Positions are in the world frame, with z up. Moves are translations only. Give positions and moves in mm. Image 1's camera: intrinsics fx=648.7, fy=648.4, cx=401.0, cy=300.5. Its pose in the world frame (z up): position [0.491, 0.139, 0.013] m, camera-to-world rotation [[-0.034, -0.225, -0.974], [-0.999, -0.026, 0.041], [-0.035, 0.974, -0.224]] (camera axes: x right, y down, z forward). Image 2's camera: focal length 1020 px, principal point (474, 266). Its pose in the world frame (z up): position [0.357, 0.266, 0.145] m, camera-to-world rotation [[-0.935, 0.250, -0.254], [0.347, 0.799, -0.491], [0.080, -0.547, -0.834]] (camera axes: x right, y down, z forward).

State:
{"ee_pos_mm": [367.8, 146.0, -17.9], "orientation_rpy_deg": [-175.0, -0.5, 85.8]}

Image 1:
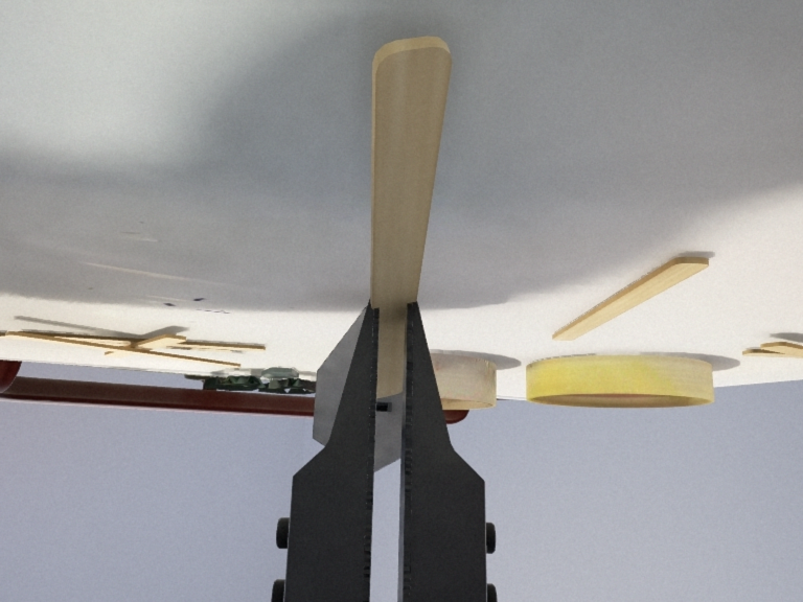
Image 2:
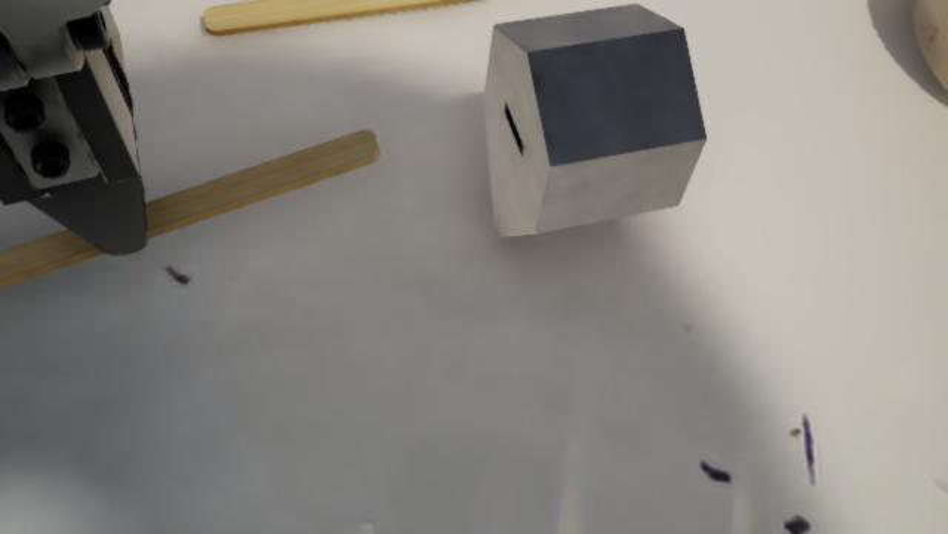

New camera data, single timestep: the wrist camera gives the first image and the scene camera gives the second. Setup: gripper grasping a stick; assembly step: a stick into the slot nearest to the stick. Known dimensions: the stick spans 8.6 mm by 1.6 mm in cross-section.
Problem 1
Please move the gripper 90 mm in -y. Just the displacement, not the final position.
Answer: [0.0, -90.0, 0.0]
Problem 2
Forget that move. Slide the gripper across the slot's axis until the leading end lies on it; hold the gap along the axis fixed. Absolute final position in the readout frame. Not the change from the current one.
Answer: [368.1, 149.6, -16.0]
